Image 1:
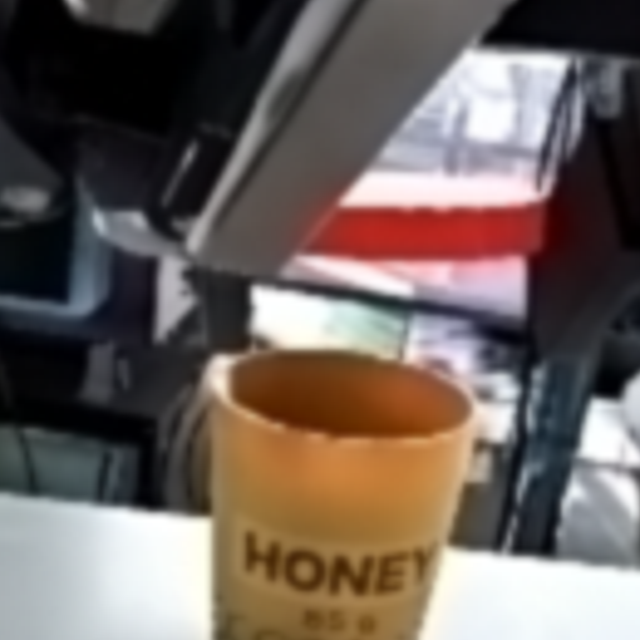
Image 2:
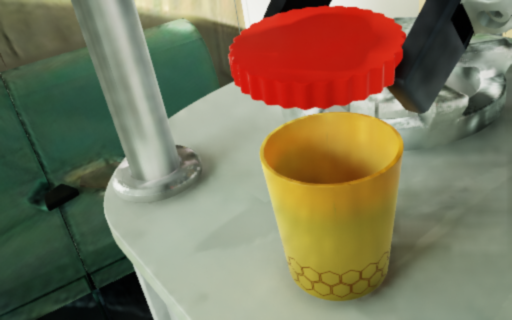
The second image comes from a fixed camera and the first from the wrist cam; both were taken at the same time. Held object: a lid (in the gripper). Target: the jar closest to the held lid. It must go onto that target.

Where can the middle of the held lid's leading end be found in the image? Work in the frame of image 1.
[385, 236]

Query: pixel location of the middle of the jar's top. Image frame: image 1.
[346, 388]

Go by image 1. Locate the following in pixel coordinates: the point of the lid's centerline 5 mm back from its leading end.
[386, 204]

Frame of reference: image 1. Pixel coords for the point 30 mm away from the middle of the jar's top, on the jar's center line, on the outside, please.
[367, 209]

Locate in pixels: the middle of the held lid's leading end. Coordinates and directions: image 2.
[316, 63]

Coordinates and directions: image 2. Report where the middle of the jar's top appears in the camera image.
[329, 144]

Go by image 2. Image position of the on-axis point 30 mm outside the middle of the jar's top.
[322, 53]

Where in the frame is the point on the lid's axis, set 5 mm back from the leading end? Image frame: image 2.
[315, 48]

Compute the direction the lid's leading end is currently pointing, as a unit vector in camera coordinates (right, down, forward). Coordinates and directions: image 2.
[0.13, 0.78, 0.62]

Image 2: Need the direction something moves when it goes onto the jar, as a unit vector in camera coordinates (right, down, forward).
[0.14, 0.84, 0.52]

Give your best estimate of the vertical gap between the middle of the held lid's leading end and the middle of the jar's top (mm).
26

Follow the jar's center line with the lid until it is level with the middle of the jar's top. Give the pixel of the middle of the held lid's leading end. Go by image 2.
[322, 140]

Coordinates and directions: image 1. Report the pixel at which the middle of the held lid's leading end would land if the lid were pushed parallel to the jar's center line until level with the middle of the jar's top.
[366, 391]

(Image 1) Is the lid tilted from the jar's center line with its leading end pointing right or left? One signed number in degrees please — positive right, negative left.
6

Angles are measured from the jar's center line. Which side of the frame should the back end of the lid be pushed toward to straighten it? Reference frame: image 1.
Right

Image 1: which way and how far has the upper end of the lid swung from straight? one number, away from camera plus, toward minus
+3°

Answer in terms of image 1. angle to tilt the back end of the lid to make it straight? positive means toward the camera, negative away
+3°

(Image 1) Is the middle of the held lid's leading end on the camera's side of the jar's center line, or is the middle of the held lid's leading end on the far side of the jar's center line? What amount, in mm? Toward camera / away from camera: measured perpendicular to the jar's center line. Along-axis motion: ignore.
0 mm

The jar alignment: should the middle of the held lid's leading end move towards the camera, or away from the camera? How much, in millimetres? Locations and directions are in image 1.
0 mm

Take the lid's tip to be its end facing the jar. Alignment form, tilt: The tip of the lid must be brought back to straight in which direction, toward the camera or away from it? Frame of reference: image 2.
The tip must be brought back 6° toward the camera.

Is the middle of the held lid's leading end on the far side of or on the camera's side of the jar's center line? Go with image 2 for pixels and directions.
far side

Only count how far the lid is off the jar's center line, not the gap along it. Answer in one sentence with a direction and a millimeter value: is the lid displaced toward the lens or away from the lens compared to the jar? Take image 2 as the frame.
It is displaced 3 mm away from the lens.
